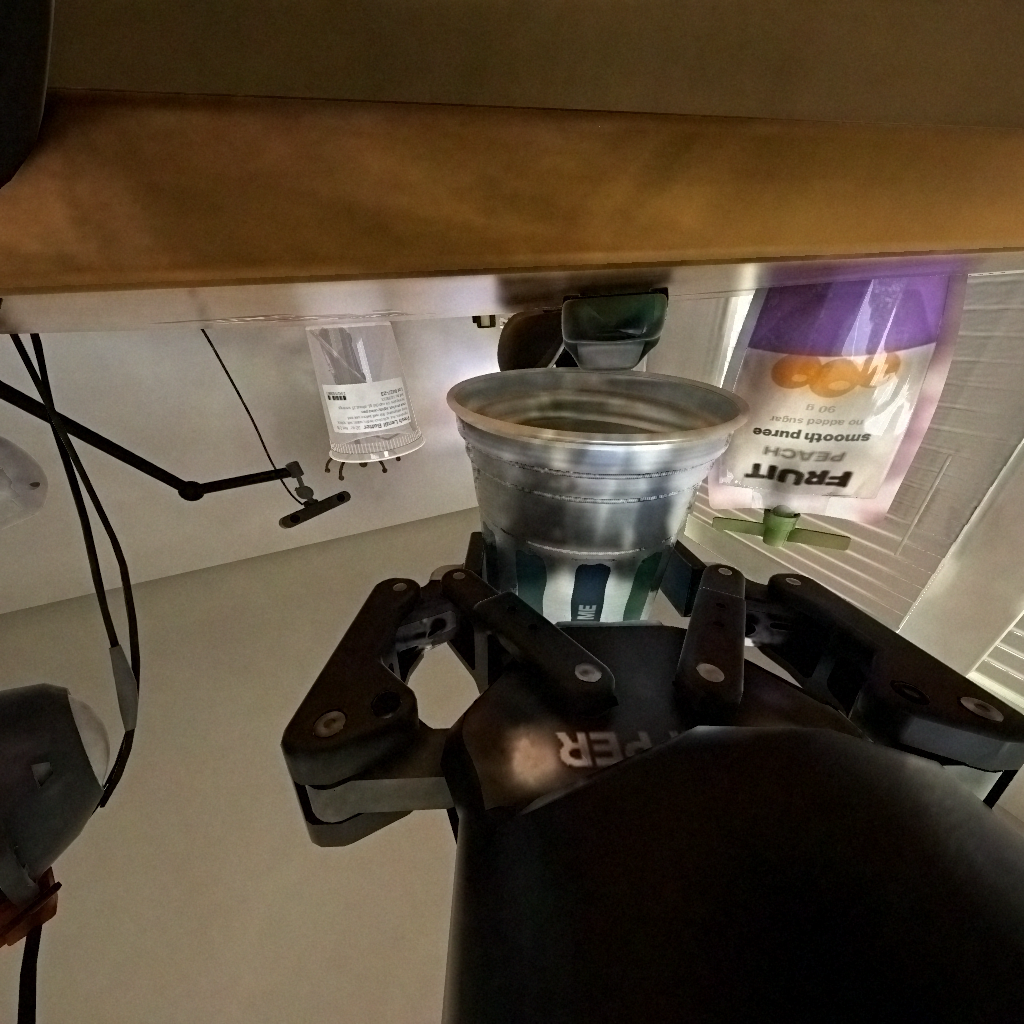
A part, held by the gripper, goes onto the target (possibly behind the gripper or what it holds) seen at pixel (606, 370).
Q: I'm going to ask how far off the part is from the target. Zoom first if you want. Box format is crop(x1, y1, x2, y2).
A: crop(410, 140, 920, 650)
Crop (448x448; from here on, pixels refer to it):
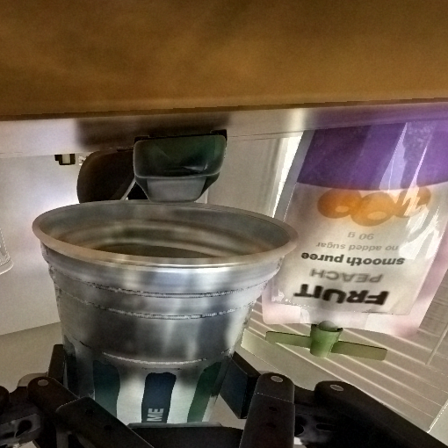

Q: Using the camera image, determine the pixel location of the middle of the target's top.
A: (172, 202)

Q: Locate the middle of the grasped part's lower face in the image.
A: (157, 218)

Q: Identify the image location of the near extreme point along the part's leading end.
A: (151, 258)

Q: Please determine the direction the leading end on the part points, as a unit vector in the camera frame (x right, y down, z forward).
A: [0.00, -0.86, -0.51]

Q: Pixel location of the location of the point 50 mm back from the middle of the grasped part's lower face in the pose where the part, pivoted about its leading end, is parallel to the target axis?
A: (152, 330)

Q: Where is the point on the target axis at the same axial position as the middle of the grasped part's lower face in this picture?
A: (171, 218)

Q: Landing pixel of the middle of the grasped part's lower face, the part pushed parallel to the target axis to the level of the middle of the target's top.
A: (157, 202)

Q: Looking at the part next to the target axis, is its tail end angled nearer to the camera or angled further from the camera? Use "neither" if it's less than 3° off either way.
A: neither

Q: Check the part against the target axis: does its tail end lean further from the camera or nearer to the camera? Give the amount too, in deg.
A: Further, 1.3°

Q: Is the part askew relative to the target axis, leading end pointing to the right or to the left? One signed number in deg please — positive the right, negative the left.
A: 4.0

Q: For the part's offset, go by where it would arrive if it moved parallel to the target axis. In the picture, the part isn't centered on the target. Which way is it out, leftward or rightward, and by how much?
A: Leftward, 5.5 mm

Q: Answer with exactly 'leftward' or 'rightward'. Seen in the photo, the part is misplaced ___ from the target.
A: leftward

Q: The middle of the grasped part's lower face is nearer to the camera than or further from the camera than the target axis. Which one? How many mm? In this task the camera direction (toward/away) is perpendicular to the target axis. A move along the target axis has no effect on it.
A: Unclear from this view: probably between 9.0 mm nearer and 2.0 mm further. A closer look or another angle would help.
